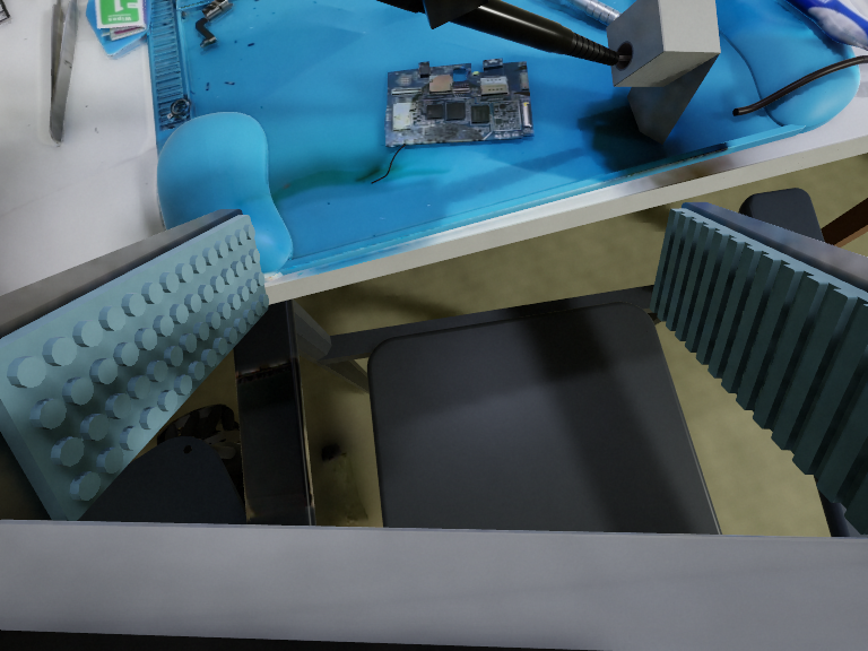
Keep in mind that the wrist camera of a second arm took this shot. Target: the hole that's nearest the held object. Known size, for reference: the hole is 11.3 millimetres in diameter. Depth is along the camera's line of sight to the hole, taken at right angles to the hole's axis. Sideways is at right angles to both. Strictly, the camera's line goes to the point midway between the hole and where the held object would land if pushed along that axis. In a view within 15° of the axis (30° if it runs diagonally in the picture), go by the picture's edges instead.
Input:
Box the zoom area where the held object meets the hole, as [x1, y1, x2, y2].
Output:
[550, 0, 670, 120]
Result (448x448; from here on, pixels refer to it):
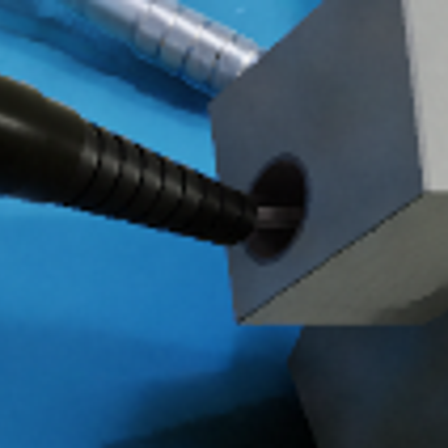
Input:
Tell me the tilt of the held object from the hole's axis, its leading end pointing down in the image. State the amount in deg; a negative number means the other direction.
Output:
10.8
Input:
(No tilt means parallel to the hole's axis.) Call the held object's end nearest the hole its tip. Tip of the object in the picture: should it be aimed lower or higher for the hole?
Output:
higher
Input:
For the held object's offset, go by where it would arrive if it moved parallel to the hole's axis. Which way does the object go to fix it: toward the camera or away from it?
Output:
Toward the camera, 2.1 mm.
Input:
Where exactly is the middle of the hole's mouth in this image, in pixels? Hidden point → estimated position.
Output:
[274, 209]
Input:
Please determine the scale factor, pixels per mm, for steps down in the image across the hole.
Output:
8.8
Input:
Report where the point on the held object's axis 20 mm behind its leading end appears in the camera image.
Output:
[141, 187]
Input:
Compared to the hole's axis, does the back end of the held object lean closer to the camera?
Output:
Yes
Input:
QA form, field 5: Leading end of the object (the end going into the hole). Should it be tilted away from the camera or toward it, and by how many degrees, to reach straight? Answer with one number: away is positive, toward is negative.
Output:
-6.6°
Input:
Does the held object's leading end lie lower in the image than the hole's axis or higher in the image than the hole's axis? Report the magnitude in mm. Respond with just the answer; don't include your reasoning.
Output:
1.6 mm lower
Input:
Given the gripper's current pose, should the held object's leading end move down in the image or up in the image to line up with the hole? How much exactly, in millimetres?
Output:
1.6 mm up
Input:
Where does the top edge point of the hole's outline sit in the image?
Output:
[284, 160]
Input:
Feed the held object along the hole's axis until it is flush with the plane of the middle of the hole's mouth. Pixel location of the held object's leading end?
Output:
[261, 223]
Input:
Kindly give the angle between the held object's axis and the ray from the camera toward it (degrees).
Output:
44.1
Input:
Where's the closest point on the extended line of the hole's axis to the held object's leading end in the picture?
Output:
[256, 209]
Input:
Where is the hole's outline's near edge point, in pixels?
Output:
[304, 210]
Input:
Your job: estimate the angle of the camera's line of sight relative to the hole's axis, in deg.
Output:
48.9
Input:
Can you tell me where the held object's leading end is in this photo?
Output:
[243, 223]
